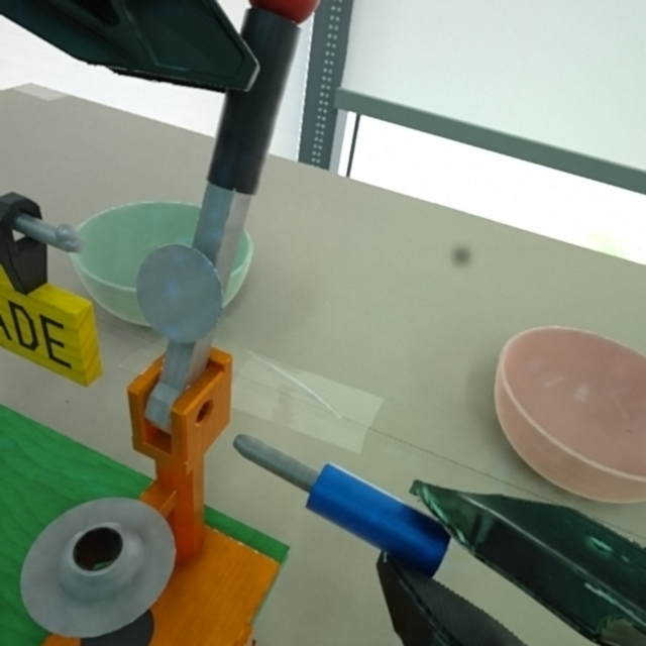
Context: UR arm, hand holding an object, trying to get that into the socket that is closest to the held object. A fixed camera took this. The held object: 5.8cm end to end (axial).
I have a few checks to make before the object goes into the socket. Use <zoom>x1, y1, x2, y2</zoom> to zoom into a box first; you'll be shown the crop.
<zoom>130, 360, 330, 560</zoom>
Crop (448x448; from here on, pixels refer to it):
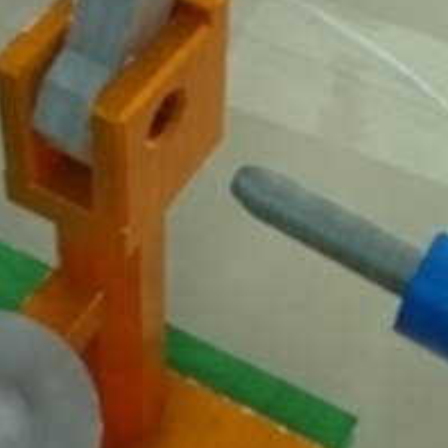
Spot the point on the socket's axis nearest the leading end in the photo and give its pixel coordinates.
[249, 155]
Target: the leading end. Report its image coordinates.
[236, 178]
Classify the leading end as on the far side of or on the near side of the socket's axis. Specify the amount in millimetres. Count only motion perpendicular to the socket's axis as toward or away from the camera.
0.8 mm to the near side
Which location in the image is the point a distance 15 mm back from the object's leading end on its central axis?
[347, 238]
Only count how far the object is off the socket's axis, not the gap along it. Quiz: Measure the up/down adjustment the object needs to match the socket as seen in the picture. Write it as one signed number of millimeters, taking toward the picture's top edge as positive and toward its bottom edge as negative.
+2.9 mm
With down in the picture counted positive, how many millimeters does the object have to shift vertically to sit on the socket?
-2.9 mm
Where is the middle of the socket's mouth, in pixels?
[166, 117]
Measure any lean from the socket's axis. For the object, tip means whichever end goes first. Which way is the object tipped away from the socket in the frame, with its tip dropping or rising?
rising
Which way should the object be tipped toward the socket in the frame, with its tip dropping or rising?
dropping
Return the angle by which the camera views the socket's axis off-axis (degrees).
69
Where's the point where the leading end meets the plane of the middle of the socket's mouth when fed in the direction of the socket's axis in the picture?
[153, 138]
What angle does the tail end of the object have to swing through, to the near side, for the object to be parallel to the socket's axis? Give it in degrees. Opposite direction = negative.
0
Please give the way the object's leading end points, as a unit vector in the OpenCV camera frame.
[-0.88, -0.41, 0.24]
